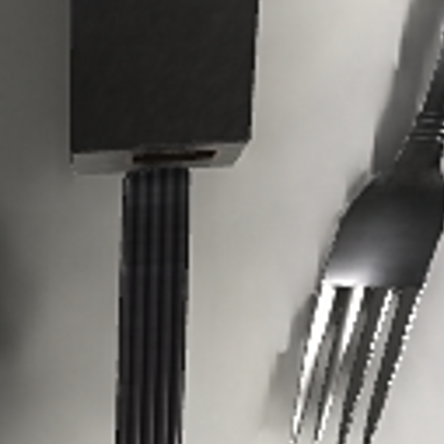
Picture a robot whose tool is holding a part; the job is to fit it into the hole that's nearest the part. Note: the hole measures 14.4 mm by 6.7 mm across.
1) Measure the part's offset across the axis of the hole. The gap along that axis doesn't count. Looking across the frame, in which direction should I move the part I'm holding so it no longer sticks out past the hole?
To the right.
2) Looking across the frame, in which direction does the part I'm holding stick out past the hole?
To the left.
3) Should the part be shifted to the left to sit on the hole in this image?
No
